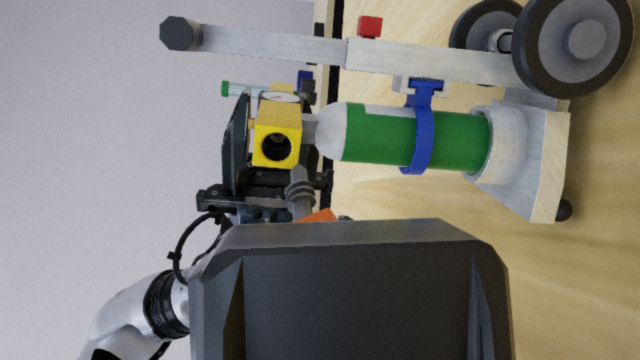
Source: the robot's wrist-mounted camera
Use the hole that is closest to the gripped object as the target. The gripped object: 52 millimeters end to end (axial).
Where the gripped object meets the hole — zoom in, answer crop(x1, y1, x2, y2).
crop(240, 120, 350, 230)
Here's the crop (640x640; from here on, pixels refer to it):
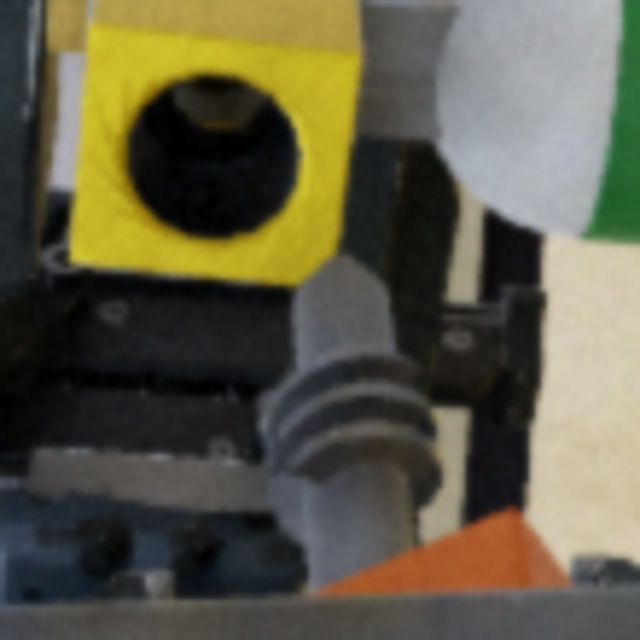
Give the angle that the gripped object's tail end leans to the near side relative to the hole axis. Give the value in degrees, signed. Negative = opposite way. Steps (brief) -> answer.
Leading end at (338, 266)
30 mm back along its center line: (360, 549)
If it were straight, that would be at (351, 450)
The difference has a component of 107.0 px to the far side
At about 13.61 px/mm, that's 107.0 / 13.61 = 7.9 mm
Its tail end leans asin(7.9 / 30) = 15° that way, so its leading end points to the near side
Answer: -15
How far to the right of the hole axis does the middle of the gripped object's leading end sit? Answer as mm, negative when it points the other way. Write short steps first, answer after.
Leading end at (338, 266), hole at (212, 160)
Gap along the axis ≈ 2.9 mm
Pushed straight in, it lands at (337, 250)
Its miss has a component of 123.9 px right
Scale that way ≈ 13.41 px/mm
Offset = 123.9 / 13.41 = 9.2 mm
Answer: 9.2
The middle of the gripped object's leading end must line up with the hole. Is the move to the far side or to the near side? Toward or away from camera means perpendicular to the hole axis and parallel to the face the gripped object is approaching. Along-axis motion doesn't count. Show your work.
Leading end at (338, 266), hole at (212, 160)
Gap along the axis ≈ 2.9 mm
Pushed straight in, it lands at (337, 250)
Its miss has a component of 92.0 px to the far side
Scale that way ≈ 12.44 px/mm
Offset = 92.0 / 12.44 = 7.4 mm
Answer: Near side
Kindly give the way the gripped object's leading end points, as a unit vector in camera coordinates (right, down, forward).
[-0.08, -0.64, 0.76]
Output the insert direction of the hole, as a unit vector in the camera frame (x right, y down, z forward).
[-0.07, -0.42, 0.90]
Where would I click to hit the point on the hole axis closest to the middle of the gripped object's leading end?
(211, 174)
